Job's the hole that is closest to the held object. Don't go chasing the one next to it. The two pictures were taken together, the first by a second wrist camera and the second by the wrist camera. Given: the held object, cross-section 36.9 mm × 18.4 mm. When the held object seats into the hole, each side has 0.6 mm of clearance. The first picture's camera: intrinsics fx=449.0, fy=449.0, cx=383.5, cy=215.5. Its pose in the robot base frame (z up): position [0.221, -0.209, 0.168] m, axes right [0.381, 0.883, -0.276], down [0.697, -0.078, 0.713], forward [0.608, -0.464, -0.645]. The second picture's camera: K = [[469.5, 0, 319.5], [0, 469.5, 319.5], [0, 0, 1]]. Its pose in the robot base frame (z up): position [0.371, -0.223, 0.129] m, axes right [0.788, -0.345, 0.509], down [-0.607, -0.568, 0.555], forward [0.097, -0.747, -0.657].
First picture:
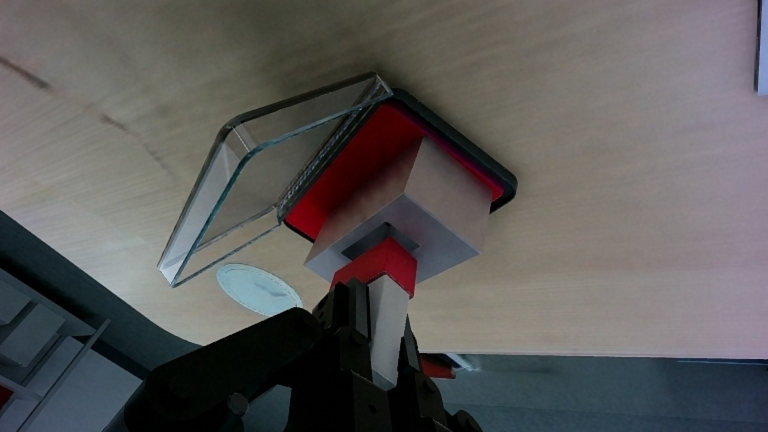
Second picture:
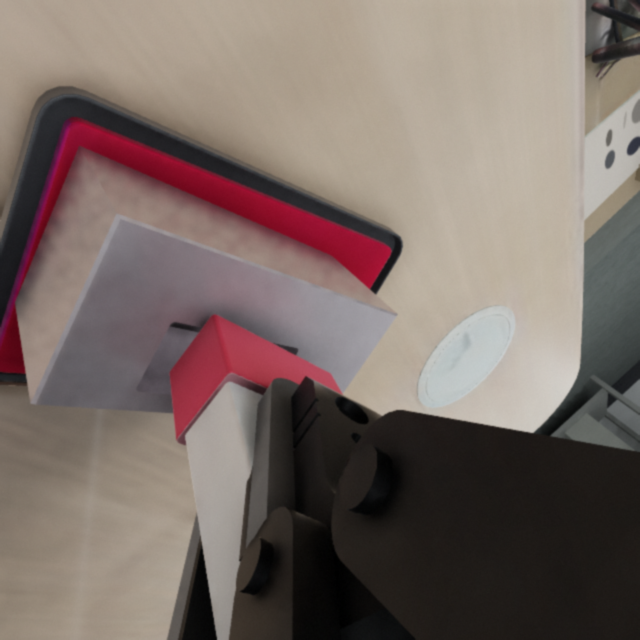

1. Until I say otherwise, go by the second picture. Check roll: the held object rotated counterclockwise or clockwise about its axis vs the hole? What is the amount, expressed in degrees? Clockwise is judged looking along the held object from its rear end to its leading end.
Clockwise, 7.2°
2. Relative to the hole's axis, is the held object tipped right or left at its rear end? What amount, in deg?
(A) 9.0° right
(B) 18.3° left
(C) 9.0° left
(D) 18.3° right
C
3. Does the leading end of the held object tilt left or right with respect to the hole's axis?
Right
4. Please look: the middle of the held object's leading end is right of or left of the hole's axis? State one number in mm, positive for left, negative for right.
-6
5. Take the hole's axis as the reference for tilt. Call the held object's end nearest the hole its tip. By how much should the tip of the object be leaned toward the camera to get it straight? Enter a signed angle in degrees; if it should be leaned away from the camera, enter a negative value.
11.2°
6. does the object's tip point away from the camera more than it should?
yes
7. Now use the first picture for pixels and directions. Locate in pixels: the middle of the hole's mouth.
(378, 249)
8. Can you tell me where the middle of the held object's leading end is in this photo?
(375, 267)
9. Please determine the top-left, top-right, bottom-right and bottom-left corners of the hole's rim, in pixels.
(340, 252), (386, 221), (420, 246), (371, 274)
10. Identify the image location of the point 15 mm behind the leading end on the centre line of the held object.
(370, 290)
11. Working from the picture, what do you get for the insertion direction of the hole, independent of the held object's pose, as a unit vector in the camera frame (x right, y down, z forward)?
[0.28, -0.71, 0.64]
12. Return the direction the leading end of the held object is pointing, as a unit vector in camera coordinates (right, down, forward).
[0.13, -0.58, 0.80]
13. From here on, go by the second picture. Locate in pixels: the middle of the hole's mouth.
(224, 368)
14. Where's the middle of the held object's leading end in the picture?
(255, 373)
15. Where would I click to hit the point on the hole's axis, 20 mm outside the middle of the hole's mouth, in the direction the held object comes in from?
(259, 424)
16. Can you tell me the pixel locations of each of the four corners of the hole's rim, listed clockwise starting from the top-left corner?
(171, 321), (299, 348), (264, 403), (134, 391)
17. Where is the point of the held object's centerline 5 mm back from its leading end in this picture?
(260, 386)
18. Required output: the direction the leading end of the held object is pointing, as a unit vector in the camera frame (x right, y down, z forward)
[-0.32, -0.50, 0.81]
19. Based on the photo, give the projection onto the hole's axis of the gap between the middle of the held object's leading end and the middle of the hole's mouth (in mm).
6 mm
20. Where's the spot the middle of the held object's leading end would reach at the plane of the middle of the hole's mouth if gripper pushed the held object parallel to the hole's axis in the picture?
(246, 359)
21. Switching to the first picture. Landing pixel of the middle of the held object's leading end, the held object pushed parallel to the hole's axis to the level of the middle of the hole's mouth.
(378, 257)
